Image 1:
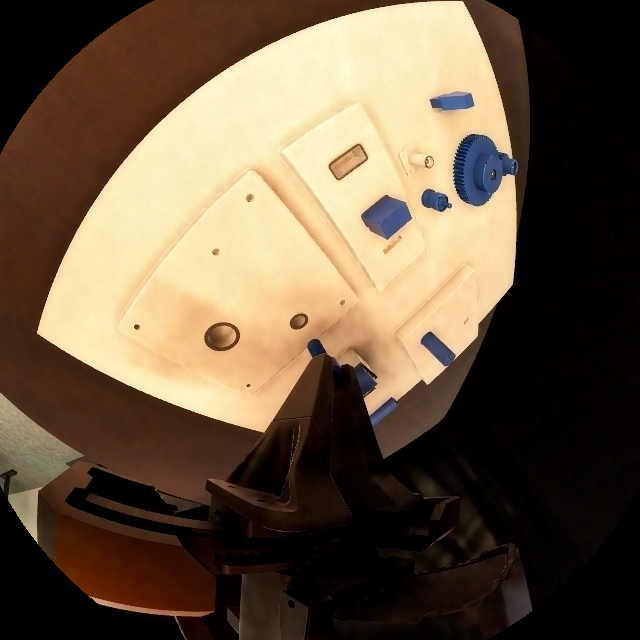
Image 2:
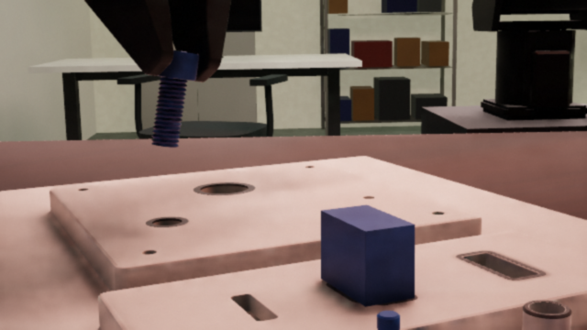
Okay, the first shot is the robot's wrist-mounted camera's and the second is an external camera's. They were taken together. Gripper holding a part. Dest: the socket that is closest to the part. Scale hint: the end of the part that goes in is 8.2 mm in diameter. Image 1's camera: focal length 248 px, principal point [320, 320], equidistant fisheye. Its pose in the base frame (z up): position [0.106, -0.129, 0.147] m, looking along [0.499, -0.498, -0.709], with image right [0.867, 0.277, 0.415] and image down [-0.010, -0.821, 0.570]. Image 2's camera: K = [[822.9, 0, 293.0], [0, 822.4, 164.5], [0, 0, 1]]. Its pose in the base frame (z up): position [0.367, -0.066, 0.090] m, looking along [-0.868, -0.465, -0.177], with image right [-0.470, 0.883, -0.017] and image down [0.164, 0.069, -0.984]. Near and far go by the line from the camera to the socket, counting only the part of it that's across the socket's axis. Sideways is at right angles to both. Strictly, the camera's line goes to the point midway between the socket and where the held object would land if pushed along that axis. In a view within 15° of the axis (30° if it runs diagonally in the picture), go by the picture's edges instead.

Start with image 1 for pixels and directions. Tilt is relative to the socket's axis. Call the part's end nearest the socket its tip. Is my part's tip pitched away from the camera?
Yes.

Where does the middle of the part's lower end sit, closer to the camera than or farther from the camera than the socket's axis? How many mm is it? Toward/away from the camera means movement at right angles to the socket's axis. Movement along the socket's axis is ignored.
Closer, 0.2 mm
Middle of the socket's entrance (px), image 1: [299, 321]
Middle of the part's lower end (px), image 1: [313, 344]
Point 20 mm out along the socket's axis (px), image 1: [311, 341]
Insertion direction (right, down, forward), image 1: [-0.41, -0.57, 0.71]
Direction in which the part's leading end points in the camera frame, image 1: [-0.32, -0.48, 0.82]
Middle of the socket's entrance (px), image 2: [167, 221]
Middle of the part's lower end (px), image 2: [164, 145]
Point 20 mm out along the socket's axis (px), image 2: [164, 156]
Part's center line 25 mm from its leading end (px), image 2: [175, 60]
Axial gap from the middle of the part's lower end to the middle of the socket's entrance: 23.2 mm
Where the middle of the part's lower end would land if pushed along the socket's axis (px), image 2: [168, 222]
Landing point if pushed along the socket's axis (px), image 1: [299, 321]

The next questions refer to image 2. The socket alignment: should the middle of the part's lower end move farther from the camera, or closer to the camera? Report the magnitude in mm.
Farther, 0.3 mm
